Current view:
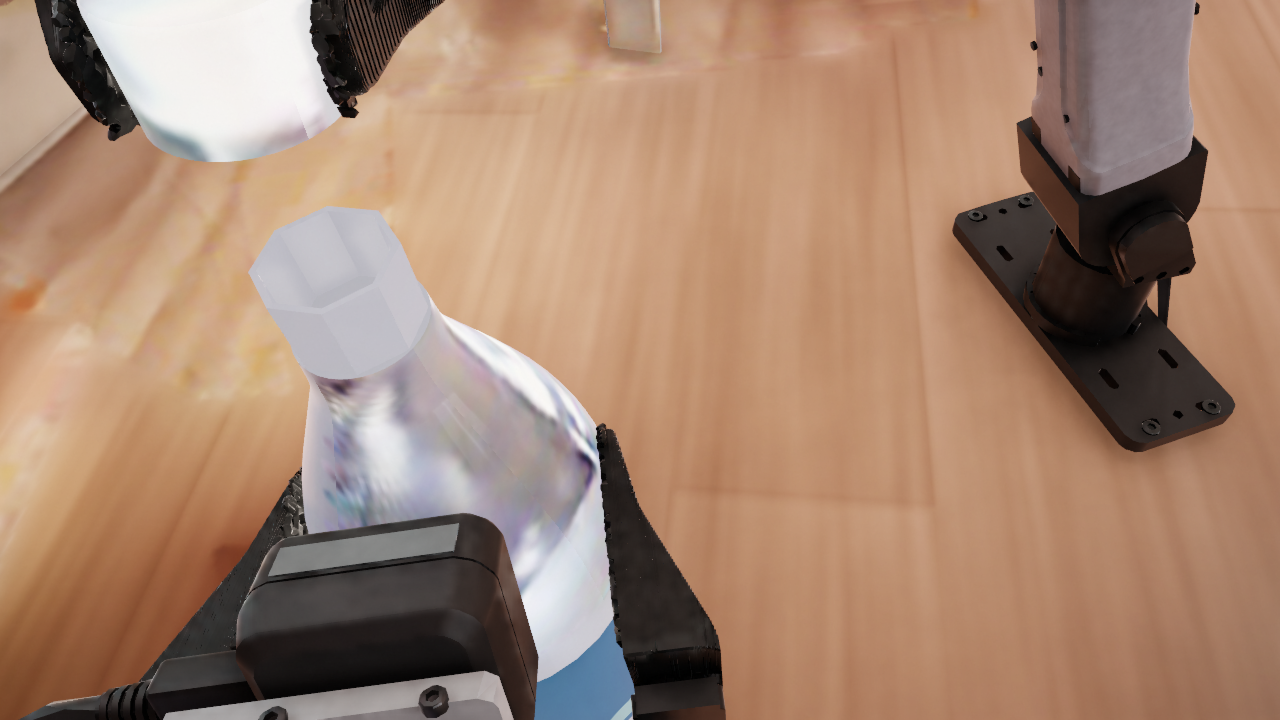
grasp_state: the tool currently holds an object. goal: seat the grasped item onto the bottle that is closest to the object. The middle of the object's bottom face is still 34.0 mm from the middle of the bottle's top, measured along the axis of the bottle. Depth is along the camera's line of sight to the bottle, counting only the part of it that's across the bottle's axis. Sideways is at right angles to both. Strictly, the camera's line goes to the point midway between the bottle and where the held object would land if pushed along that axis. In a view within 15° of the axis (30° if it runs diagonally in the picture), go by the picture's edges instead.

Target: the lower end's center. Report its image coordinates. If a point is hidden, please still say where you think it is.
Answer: [252, 102]

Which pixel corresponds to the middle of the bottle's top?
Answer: [326, 257]

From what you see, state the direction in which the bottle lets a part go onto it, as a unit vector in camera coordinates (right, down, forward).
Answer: [0.08, 0.60, 0.79]

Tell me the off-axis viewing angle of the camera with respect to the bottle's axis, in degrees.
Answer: 49.5

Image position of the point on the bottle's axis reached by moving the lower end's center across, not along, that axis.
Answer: [250, 114]

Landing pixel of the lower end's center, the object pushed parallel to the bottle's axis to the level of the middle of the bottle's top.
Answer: [326, 245]

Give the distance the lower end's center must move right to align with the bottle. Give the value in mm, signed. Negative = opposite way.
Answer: -1.1

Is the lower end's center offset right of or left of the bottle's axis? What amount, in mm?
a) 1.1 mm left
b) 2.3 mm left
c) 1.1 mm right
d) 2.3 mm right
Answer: c

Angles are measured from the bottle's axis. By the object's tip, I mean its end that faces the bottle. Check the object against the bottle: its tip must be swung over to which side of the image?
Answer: Right

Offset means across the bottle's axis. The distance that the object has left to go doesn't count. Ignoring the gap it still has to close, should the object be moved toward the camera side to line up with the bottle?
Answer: Yes

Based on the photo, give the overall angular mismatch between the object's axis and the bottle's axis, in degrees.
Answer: 4.5
